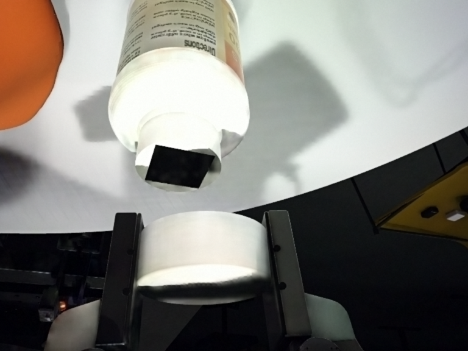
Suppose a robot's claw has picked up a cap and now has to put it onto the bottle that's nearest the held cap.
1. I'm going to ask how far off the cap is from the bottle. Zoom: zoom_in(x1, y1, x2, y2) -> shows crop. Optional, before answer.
zoom_in(70, 100, 310, 340)
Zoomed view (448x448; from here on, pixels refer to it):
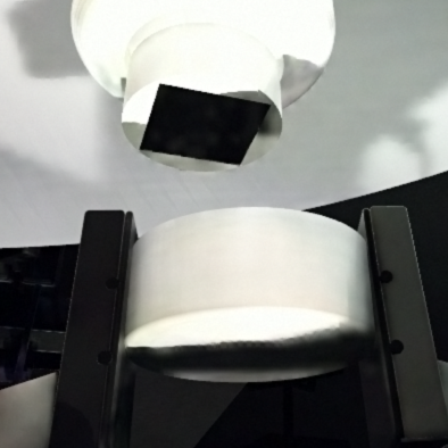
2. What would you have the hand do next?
Tilt the cap's rear end 4° nearer to the camera, pivoting on its leading end. Move the cap 8.9 mm to the left and 2.1 mm further from the camera. Then guide it straight on.
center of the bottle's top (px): (203, 127)
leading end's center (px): (251, 260)
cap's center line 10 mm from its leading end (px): (251, 319)
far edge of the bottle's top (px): (204, 171)
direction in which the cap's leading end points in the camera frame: [-0.04, -0.84, 0.53]
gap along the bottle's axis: 29.7 mm
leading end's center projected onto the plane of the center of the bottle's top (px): (249, 120)
